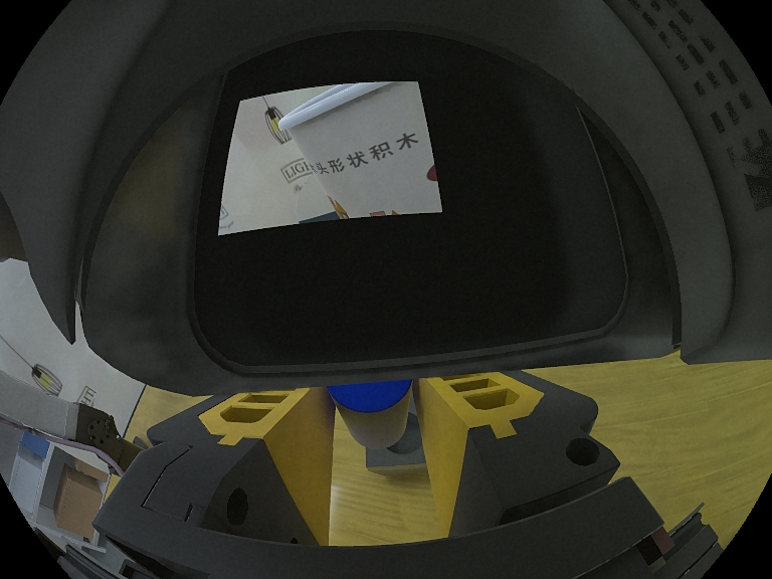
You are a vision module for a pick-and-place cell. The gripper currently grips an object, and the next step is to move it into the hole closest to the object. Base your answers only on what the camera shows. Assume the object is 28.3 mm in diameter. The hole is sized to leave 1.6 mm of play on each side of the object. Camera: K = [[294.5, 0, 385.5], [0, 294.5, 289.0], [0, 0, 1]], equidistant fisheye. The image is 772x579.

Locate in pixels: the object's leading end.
[377, 421]
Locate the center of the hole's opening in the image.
[402, 432]
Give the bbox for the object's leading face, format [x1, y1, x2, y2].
[348, 395, 406, 449]
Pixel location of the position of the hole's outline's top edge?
[402, 411]
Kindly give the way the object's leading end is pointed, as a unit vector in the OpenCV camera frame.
[0.02, 0.67, 0.74]
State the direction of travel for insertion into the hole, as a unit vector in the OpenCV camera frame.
[0.02, 0.67, 0.74]
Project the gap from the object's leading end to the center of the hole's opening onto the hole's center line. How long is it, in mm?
Unclear from nearly end-on: probably 47 to 69 mm. A side view would settle it.
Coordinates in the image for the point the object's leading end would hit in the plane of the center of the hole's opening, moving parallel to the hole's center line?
[381, 446]
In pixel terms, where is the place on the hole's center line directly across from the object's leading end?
[405, 402]
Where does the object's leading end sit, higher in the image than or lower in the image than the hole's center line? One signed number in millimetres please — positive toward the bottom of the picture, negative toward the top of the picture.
10
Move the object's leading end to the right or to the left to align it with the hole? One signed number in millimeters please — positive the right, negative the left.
14
